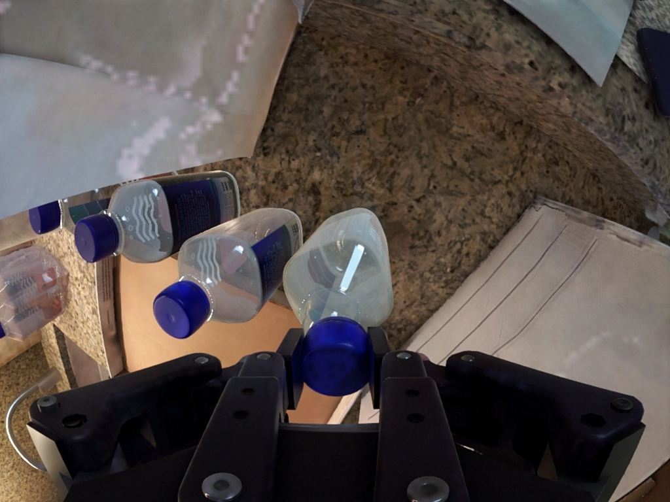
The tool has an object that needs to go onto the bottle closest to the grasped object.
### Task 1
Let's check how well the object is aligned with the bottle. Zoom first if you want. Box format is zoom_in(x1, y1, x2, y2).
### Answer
zoom_in(270, 280, 400, 410)
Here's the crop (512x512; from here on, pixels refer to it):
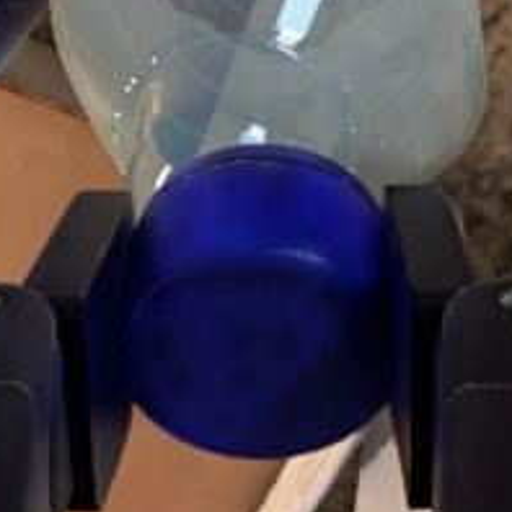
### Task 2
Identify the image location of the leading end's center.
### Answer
[262, 245]
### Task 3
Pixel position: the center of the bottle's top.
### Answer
[209, 222]
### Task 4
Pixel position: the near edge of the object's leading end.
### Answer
[293, 141]
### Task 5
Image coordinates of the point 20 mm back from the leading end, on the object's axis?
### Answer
[260, 358]
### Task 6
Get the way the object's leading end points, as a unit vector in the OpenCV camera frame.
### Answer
[0.02, -0.30, 0.95]
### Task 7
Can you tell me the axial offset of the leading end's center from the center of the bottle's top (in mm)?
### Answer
5.1 mm
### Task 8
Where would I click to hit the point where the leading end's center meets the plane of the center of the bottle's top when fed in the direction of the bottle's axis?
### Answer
[268, 221]
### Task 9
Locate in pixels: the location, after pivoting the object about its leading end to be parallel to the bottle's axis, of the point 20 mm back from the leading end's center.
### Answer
[235, 356]
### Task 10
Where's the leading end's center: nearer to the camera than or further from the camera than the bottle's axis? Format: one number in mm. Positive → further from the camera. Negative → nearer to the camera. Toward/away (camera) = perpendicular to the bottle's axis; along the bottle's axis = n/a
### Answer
-2.4
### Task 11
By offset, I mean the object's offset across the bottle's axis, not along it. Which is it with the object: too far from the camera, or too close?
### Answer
Too close to the camera, 2.4 mm.
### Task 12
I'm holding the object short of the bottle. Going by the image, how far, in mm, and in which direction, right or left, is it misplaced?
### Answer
6.7 mm, right
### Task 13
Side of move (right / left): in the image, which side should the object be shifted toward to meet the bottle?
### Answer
Left
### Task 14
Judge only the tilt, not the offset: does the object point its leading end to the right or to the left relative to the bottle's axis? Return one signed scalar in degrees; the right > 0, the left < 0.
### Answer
-7.0
